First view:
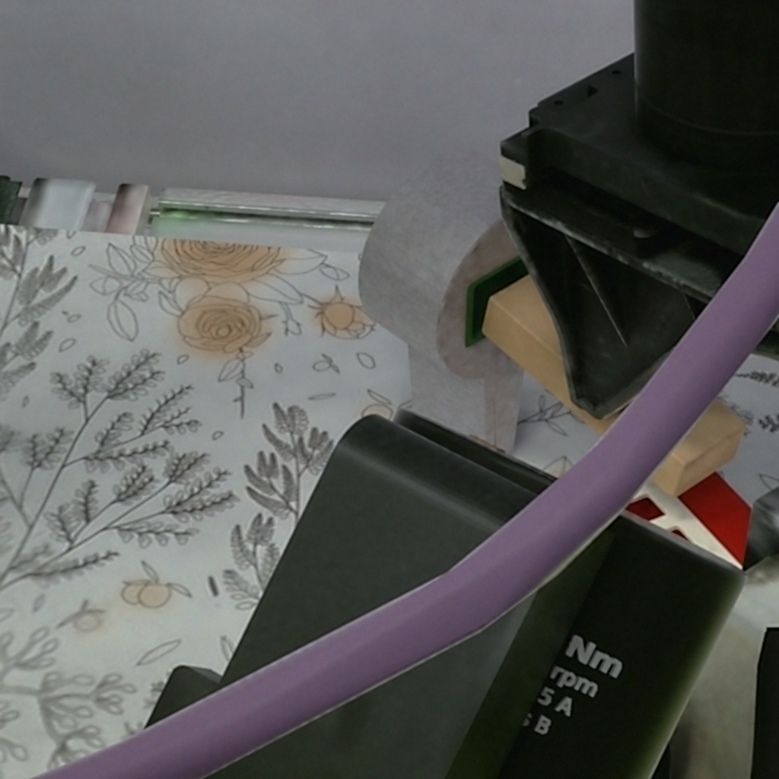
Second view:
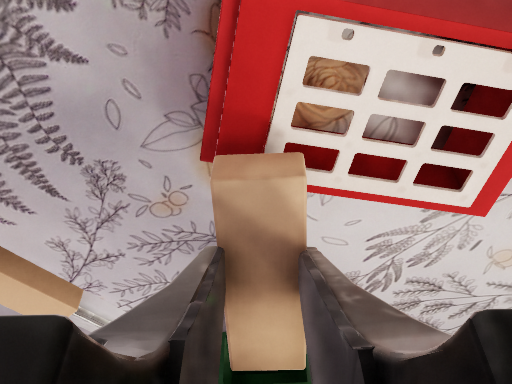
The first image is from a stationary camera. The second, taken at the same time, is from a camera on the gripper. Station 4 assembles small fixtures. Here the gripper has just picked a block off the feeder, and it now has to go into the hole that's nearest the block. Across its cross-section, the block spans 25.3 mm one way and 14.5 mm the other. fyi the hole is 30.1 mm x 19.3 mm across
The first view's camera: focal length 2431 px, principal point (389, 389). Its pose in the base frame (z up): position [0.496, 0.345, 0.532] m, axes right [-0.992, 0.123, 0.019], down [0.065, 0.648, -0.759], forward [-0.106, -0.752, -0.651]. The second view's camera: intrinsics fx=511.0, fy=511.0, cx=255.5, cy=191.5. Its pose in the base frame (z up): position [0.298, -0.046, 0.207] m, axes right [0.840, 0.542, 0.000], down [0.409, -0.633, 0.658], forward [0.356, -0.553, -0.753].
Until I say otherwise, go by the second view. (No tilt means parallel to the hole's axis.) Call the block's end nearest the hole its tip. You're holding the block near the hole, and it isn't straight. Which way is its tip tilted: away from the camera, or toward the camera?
toward

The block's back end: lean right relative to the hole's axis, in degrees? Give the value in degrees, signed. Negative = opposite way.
1

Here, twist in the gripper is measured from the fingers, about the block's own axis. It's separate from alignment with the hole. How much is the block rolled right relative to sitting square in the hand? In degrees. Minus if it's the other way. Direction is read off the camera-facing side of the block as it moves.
-1

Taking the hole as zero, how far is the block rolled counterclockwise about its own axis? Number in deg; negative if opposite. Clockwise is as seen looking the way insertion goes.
-1

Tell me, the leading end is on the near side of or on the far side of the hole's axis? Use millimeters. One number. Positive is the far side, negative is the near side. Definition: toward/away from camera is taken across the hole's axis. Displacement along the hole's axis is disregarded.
-0.4

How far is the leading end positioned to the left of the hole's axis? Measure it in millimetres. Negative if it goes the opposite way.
-0.7

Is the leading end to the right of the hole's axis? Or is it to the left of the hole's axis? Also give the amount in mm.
Right, 0.7 mm

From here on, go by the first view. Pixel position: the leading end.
(516, 295)

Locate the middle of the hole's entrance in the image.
(510, 291)

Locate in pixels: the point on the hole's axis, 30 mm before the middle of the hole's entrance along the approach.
(589, 341)

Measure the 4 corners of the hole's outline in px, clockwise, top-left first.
(474, 286), (550, 241), (546, 295), (471, 340)

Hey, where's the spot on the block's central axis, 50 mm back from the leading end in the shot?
(643, 404)

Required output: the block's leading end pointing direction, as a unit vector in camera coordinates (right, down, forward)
[-0.67, -0.60, 0.44]

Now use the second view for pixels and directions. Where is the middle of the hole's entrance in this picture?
(266, 357)

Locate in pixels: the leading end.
(268, 354)

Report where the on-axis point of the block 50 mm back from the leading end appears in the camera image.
(262, 239)

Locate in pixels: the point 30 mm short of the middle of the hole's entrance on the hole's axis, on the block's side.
(262, 306)

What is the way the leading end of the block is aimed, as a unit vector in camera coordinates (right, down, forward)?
[0.05, 0.85, 0.53]

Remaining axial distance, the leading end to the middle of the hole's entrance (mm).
2.8 mm

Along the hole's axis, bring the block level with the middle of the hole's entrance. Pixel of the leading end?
(268, 358)

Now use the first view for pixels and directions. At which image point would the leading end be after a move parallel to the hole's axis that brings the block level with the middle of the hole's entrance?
(509, 291)
